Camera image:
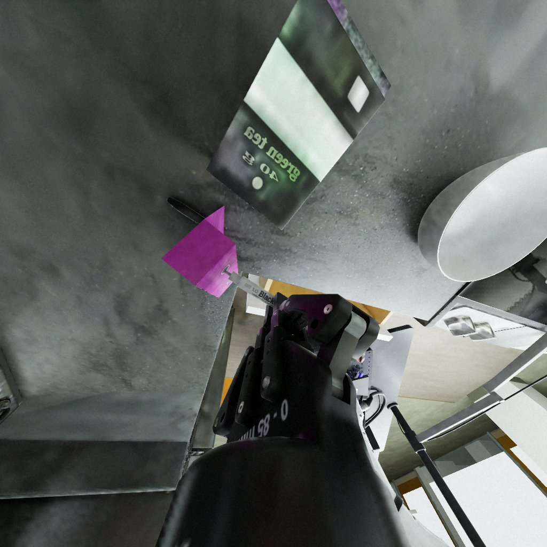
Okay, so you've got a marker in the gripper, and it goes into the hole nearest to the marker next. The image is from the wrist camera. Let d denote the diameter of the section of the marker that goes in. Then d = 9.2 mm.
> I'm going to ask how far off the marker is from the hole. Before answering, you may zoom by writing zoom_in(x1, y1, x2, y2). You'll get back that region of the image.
zoom_in(190, 230, 290, 330)
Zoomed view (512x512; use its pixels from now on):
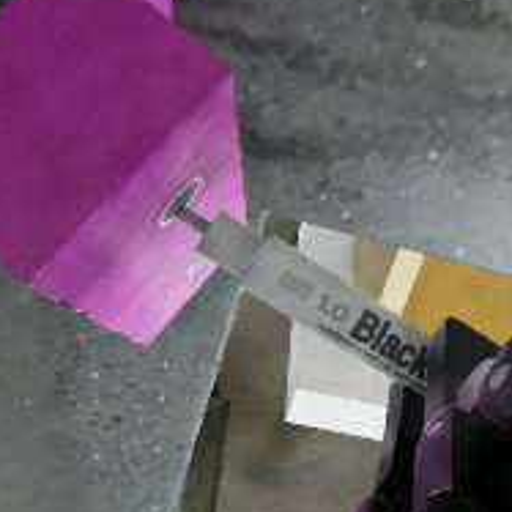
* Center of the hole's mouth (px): (181, 201)
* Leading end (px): (176, 209)
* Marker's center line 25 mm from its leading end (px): (286, 279)
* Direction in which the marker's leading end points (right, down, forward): [-0.82, -0.55, -0.19]
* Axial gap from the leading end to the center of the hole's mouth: 2.1 mm
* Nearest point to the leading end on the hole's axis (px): (189, 207)
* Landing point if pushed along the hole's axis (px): (168, 202)
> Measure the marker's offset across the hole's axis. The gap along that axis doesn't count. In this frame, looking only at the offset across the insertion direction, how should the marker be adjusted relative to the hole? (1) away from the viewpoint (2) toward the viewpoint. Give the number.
1
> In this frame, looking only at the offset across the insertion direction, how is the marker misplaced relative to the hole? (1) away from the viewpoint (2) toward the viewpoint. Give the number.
2
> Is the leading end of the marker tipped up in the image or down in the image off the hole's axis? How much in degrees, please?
6.6° down
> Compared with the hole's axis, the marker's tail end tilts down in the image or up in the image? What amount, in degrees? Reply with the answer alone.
6.6° up
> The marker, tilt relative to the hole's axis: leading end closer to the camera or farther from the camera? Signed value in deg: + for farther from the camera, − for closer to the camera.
-9.2
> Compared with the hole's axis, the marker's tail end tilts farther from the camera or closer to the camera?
Farther
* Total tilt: 11.3°
